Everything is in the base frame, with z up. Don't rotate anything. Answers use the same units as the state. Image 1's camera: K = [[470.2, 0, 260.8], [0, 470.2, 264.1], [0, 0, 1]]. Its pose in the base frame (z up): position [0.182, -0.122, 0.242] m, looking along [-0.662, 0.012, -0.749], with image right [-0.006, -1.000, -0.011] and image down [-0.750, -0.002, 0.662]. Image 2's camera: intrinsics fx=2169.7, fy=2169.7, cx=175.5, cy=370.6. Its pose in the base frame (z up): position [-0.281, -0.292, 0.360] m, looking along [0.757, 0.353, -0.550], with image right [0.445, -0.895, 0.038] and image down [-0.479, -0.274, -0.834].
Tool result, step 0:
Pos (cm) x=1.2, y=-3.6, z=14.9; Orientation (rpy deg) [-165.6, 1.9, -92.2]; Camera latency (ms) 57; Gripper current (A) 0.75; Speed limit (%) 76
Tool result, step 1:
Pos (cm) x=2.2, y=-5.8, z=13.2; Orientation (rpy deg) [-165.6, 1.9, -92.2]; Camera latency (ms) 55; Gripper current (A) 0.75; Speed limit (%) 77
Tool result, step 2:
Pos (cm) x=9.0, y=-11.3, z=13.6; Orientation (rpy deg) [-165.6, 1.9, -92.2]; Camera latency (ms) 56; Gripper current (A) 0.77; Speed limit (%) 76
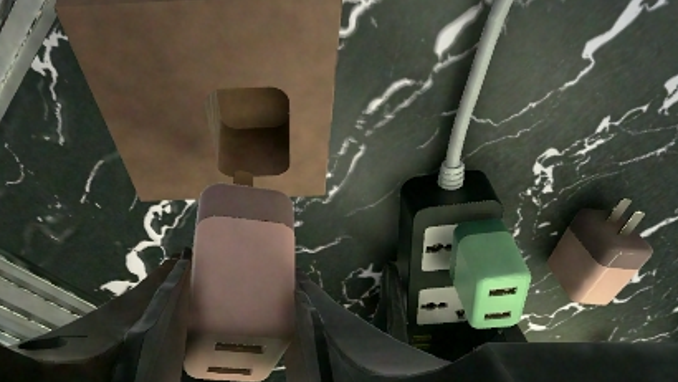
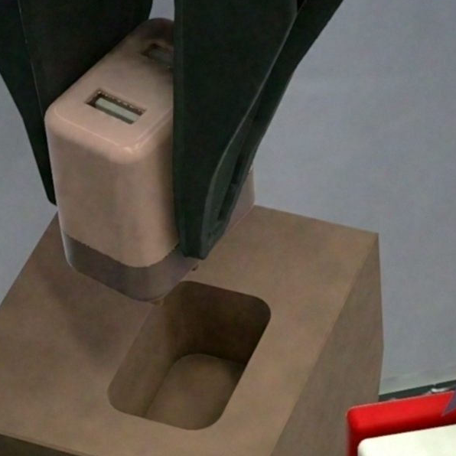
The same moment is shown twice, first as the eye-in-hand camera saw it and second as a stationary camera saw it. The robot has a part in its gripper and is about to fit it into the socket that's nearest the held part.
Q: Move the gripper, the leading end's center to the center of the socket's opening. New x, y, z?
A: x=9.7, y=-11.6, z=11.5
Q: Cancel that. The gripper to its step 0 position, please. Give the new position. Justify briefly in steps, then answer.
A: Now at x=9.0, y=-11.3, z=13.6
Move by x=-7.8, y=7.7, z=1.3
x: 9.0 - 7.8 = 1.2
y: -11.3 + 7.7 = -3.6
z: 13.6 + 1.3 = 14.9
Answer: x=1.2, y=-3.6, z=14.9
